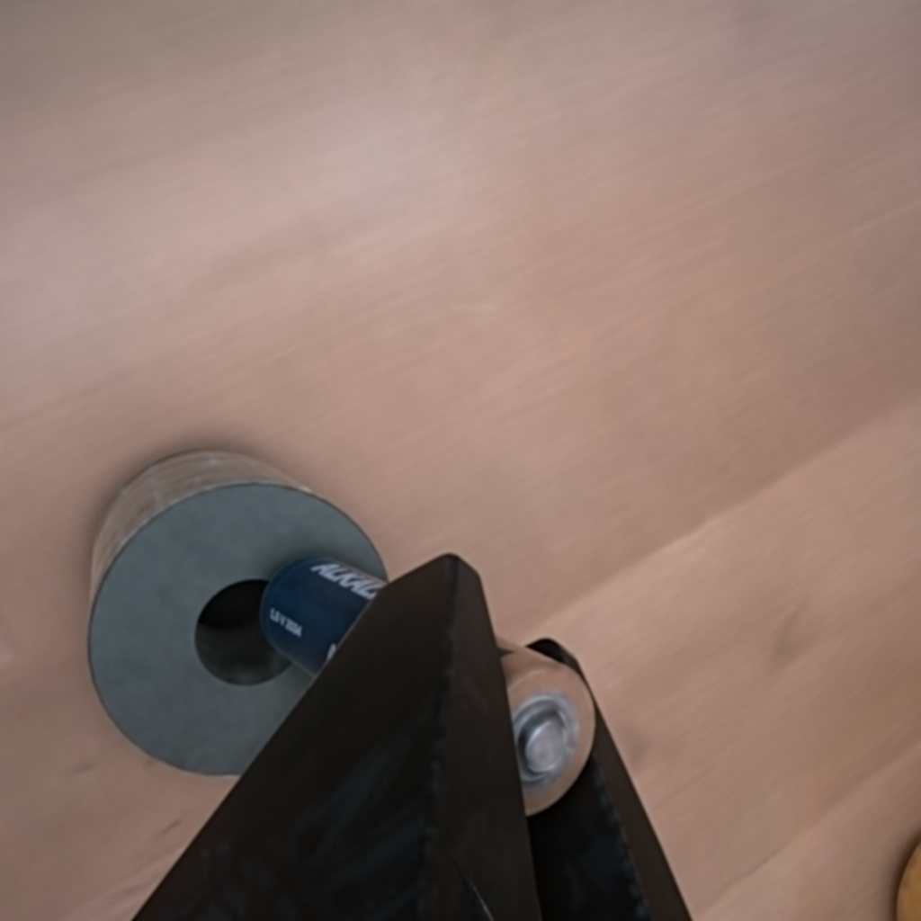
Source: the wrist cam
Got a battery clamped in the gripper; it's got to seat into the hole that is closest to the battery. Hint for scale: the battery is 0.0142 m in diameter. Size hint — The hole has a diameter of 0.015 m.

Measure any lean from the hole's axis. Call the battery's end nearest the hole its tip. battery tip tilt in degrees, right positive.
-12
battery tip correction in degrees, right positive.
12
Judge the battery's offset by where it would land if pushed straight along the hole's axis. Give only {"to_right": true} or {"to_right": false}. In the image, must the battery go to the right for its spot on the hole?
{"to_right": false}
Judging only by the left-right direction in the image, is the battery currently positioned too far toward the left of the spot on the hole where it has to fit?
No
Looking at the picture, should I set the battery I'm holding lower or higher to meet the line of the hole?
lower
